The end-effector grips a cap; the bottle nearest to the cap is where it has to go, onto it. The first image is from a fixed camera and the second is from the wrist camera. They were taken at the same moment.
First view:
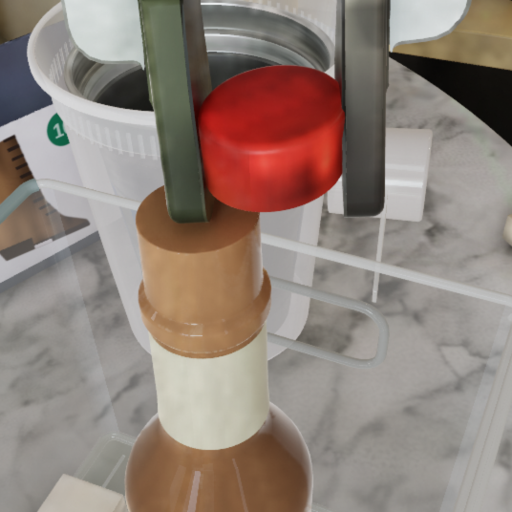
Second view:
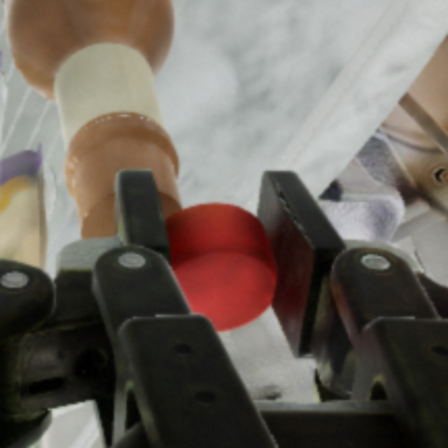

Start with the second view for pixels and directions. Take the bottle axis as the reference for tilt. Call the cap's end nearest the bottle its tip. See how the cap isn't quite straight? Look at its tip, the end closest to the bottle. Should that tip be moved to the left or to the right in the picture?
Left
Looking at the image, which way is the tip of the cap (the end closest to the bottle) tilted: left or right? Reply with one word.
right
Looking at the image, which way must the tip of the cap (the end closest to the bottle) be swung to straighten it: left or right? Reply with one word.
left
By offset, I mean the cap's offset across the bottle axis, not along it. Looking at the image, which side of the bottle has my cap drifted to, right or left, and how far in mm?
Right, 13.9 mm
